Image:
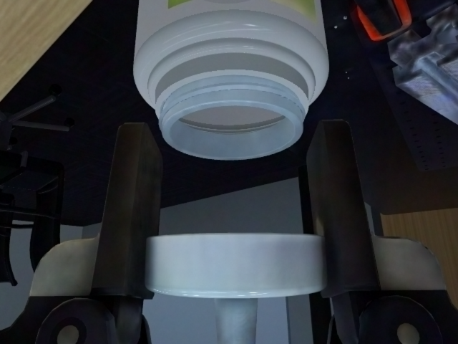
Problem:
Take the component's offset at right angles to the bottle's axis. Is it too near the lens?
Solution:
No

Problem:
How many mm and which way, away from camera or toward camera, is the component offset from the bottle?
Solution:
3.7 mm away from the camera.

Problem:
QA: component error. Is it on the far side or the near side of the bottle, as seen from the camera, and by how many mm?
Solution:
Far side, 3.7 mm

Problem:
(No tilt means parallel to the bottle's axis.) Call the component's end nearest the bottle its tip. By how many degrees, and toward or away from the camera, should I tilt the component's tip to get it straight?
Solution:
4 degrees, away from the camera.
